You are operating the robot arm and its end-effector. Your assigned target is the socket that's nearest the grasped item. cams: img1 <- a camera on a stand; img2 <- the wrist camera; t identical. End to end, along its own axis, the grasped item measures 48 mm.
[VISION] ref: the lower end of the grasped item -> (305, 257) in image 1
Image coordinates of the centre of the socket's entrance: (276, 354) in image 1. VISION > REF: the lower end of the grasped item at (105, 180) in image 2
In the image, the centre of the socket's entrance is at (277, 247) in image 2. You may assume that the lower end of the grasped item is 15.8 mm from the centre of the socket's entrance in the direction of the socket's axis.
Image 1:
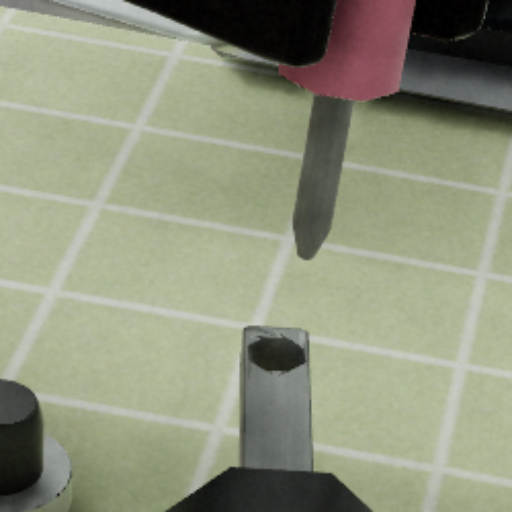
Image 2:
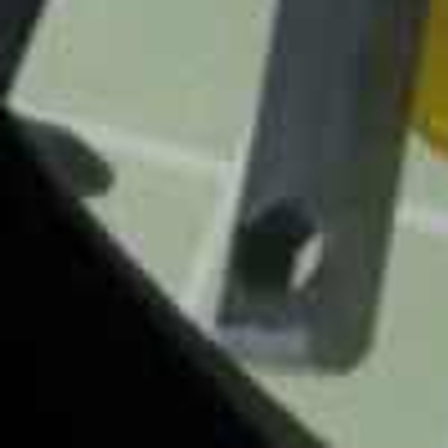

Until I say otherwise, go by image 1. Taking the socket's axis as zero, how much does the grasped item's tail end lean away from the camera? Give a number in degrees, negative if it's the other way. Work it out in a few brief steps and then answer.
Leading end at (305, 257)
30 mm back along its center line: (342, 45)
If it were straight, that would be at (327, 52)
The difference has a component of 10.9 px away from the camera
At about 3.77 px/mm, that's 10.9 / 3.77 = 2.9 mm
Its tail end leans asin(2.9 / 30) = 6° that way, so its leading end points toward the camera
Answer: 6
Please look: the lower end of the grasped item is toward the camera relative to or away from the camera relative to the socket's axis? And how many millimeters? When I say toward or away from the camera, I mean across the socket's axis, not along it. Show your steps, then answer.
Image 1: leading end at (305, 257), socket at (276, 354)
Image 2: leading end at (105, 180), socket at (277, 247)
Let g be the gap along the axis, d the offset away from image 1's camera, and s the offset to the right in image 1
s ≈ 2.5 mm
In image 1 it looks 12.9 mm out along the axis: 0.82 g + 0.57 d = 12.9
In image 2 it looks 0.6 mm across the axis (down is positive): 0.97 d + 0.26 s = 0.6
Solving: g = 15.8 mm, d = -0.1 mm
Answer: 0.1 mm toward
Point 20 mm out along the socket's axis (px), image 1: (289, 228)
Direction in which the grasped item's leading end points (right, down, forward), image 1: [-0.19, 0.85, 0.49]
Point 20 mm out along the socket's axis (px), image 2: (92, 164)
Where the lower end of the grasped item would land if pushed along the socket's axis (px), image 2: (249, 244)
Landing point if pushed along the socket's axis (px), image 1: (295, 356)
